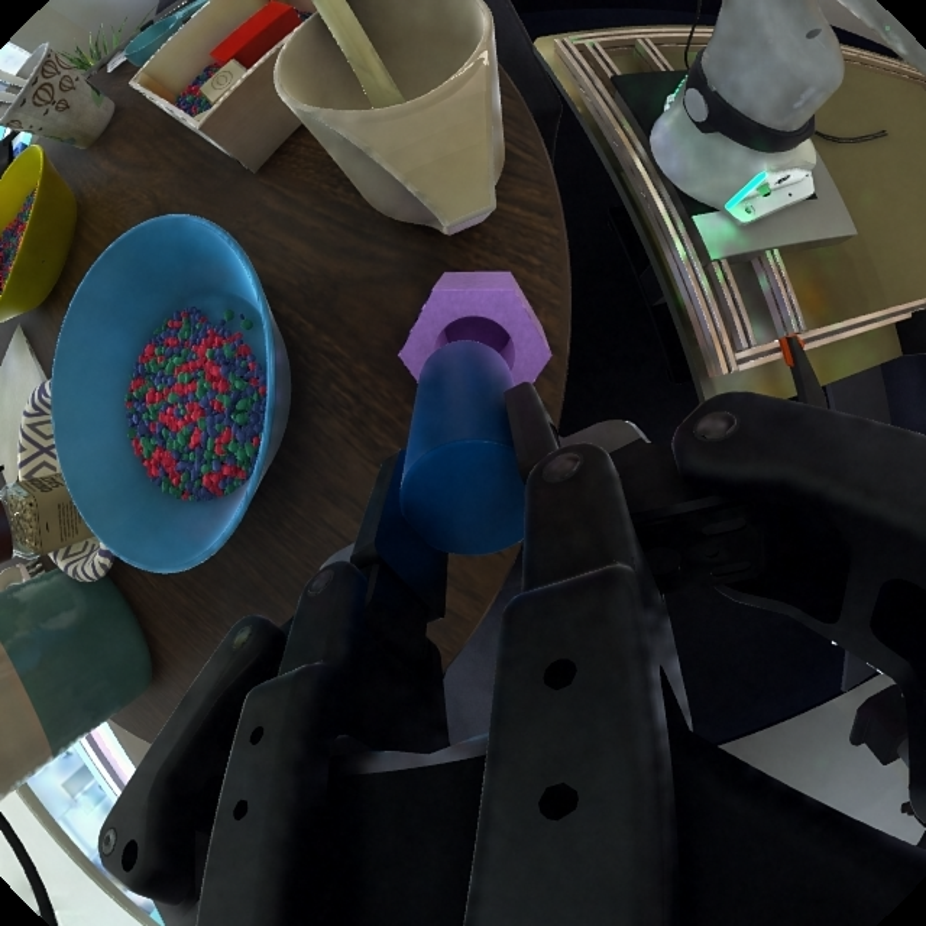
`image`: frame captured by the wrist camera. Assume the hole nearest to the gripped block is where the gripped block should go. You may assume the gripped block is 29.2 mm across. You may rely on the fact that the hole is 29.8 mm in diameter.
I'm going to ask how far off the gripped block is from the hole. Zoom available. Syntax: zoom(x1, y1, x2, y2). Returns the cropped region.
zoom(310, 260, 600, 550)
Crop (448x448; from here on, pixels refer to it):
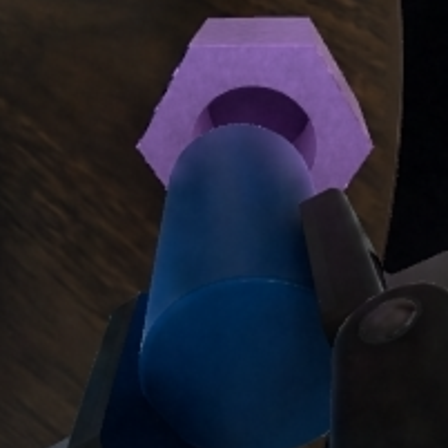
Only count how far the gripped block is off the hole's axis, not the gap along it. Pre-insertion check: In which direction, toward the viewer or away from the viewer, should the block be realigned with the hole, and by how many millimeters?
Toward the viewer, 0.9 mm
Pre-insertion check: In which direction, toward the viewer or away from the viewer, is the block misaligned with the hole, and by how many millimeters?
Away from the viewer, 0.9 mm
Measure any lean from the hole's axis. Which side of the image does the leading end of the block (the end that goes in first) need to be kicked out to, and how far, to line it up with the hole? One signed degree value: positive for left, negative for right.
-5.2°
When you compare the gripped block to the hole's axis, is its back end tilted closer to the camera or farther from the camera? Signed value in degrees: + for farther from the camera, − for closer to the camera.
-1.7
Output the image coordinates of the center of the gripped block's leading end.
[239, 191]
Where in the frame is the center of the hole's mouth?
[253, 146]
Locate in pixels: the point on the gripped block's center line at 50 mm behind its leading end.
[250, 334]
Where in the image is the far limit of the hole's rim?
[245, 202]
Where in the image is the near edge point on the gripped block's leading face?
[249, 123]
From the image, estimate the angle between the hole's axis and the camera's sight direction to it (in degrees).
20.1 degrees
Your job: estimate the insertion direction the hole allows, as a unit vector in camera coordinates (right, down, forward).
[0.07, -0.56, 0.82]
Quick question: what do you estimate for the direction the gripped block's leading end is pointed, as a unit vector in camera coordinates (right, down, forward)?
[-0.02, -0.55, 0.83]
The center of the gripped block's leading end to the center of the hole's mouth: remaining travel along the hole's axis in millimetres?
25.2 mm
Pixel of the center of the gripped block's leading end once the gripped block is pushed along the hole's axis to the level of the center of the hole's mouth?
[246, 148]
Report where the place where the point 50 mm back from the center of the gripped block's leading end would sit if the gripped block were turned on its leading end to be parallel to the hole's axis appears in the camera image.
[216, 338]
